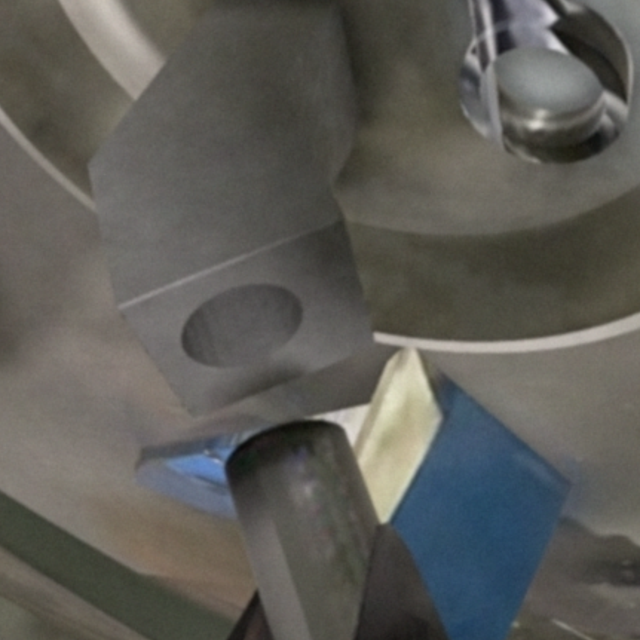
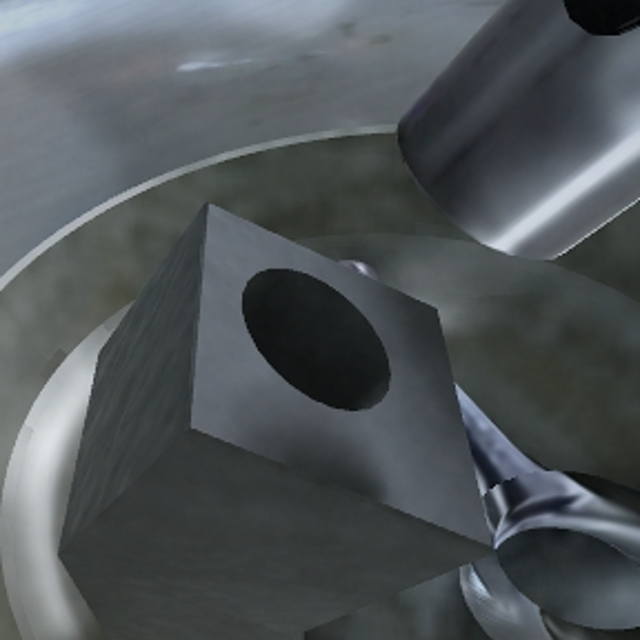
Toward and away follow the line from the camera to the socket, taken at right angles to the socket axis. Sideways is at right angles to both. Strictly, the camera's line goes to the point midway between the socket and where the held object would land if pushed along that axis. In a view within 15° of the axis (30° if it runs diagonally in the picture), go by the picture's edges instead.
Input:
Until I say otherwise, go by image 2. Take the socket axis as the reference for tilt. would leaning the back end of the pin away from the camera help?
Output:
yes

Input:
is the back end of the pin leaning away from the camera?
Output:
no
